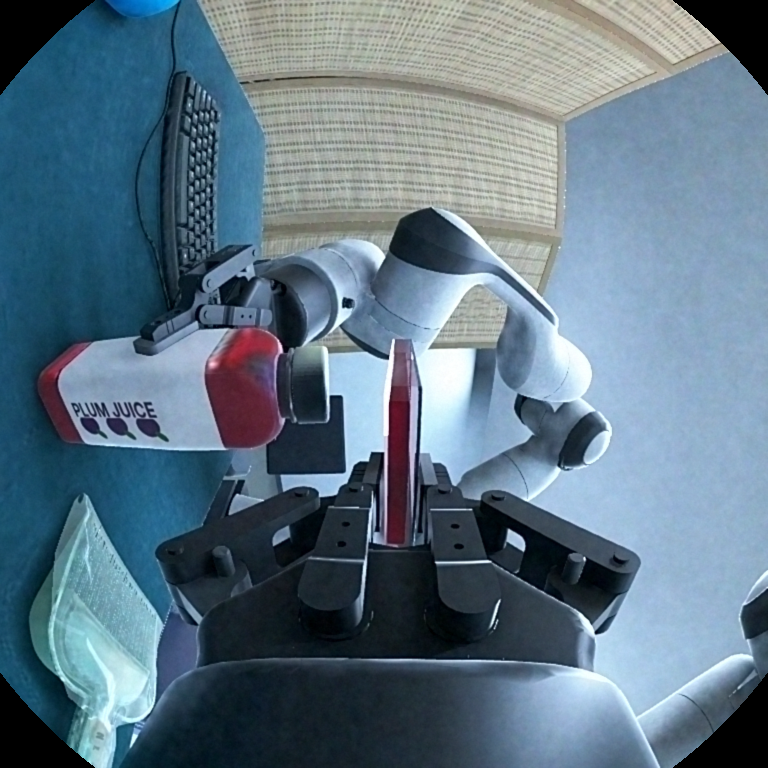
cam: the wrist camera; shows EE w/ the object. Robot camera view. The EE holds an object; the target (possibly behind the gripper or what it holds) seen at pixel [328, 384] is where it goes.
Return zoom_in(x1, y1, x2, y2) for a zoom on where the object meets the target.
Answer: zoom_in(170, 230, 540, 600)
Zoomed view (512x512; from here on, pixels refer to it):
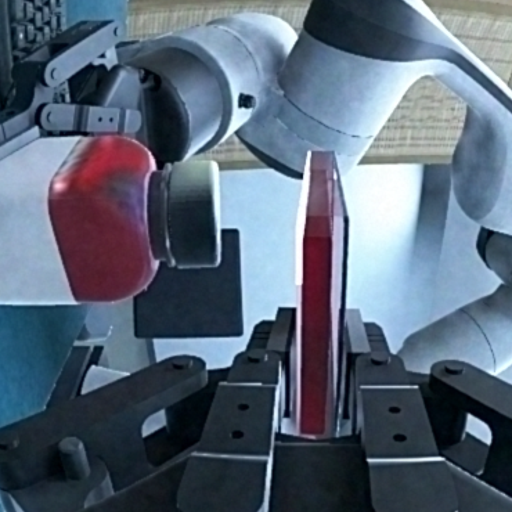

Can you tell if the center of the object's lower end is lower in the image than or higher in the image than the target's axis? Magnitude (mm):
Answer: Lower, 25.8 mm

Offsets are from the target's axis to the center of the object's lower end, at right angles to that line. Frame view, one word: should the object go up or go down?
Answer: up

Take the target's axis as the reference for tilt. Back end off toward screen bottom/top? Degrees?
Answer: Toward screen bottom, 3°

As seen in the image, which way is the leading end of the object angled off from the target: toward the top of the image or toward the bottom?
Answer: top

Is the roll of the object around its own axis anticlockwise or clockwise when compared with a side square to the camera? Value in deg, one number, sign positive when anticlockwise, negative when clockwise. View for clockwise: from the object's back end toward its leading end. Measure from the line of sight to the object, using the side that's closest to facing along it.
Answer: 23

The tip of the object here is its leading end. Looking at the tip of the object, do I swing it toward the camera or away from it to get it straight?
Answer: Toward

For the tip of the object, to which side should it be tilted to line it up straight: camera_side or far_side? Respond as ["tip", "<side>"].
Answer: ["tip", "camera_side"]

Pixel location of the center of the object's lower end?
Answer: (304, 273)

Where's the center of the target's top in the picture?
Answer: (218, 213)

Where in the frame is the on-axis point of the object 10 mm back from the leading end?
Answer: (328, 274)

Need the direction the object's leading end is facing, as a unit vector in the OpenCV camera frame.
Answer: [-1.00, -0.02, 0.05]

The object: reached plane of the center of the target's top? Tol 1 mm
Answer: No

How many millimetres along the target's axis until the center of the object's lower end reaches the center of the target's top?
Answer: 34.9 mm

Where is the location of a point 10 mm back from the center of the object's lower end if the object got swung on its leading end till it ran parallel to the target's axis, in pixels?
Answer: (327, 272)

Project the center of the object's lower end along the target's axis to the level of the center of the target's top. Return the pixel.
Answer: (220, 276)
